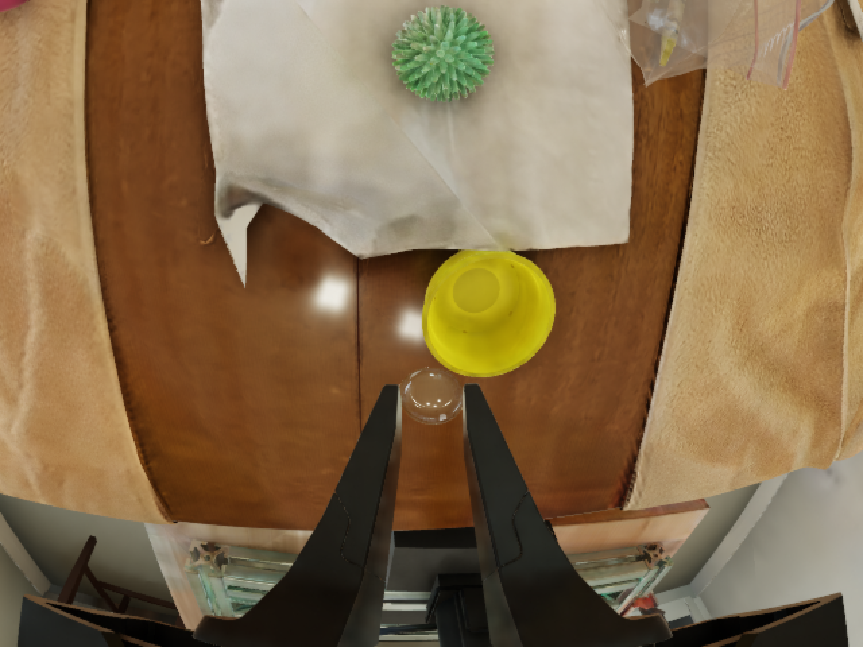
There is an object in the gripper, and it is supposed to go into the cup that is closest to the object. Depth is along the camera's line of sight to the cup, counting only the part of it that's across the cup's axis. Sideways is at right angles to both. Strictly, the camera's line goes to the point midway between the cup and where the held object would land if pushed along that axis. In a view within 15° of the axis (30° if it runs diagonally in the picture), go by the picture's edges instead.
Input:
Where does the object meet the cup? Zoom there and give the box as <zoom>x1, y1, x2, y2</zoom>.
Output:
<zoom>220, 80, 660, 520</zoom>
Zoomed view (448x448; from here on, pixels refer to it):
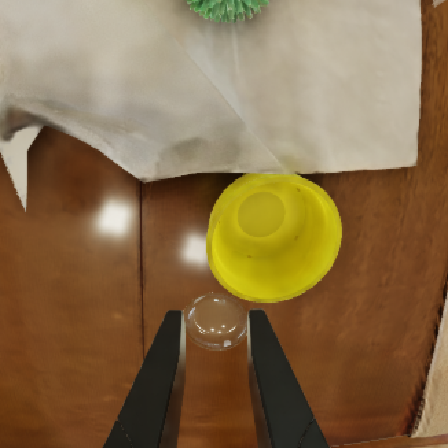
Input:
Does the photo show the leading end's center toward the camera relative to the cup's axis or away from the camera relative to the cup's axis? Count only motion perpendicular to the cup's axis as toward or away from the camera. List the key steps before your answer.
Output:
Leading end at [215, 316], cup at [276, 243]
Gap along the axis ≈ 63.0 mm
Pushed straight in, it lands at [198, 229]
Its miss has a component of 41.1 px toward the camera
Scale that way ≈ 2.18 px/mm
Offset = 41.1 / 2.18 = 18.9 mm
Answer: toward
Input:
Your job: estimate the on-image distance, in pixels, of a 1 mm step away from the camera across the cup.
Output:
2.1
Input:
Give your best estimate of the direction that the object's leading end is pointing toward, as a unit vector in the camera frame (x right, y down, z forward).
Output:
[-0.05, -0.43, 0.90]
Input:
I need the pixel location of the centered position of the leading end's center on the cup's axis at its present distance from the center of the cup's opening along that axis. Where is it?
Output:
[322, 330]
